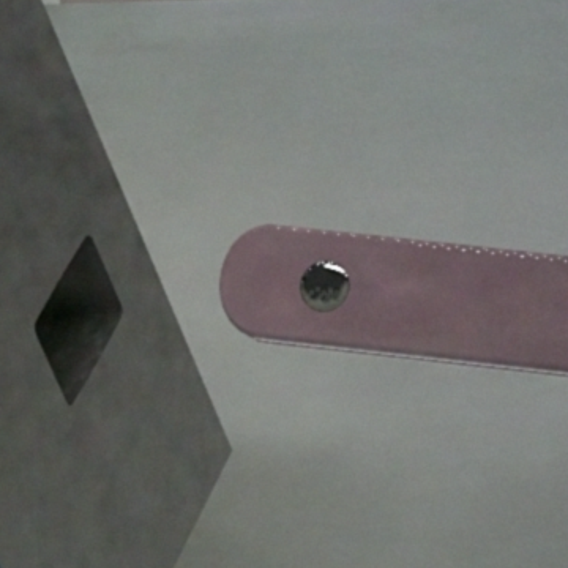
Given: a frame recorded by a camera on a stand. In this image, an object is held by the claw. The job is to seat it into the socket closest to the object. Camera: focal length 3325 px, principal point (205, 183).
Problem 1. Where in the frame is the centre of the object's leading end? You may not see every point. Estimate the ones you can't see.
(226, 280)
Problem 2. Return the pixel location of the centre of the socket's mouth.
(79, 319)
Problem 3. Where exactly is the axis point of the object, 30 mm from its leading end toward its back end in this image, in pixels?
(495, 309)
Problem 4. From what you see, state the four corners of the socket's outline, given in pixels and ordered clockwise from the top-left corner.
(88, 229), (124, 313), (70, 410), (31, 326)
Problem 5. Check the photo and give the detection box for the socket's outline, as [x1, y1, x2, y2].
[31, 229, 124, 410]
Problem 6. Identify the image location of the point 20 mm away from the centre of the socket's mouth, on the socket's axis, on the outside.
(238, 311)
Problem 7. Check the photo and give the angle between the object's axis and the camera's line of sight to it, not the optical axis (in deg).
75°
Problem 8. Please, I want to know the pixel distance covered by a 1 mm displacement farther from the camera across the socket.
4.5
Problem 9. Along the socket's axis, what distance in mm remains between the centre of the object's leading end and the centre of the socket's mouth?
18.9 mm
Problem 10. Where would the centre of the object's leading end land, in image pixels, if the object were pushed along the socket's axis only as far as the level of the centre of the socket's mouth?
(77, 288)
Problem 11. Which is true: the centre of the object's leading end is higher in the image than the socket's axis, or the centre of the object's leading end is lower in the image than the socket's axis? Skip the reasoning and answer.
Higher
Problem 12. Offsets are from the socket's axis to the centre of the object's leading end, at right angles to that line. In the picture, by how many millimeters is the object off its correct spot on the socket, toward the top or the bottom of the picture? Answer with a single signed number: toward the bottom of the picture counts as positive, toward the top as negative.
-3.5 mm
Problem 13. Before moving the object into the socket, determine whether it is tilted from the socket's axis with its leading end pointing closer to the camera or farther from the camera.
Closer
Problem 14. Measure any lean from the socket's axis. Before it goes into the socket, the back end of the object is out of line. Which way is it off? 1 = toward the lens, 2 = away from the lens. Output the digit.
2
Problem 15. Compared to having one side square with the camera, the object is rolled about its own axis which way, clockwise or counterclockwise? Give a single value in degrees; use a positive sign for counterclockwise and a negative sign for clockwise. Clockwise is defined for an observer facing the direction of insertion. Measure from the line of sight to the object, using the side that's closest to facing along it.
-7
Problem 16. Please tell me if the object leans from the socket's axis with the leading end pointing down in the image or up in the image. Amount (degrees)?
Up, 9°
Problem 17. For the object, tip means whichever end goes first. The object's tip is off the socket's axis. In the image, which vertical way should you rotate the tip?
Down
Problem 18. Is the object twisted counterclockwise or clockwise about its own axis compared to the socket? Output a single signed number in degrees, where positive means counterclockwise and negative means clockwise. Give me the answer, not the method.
+42
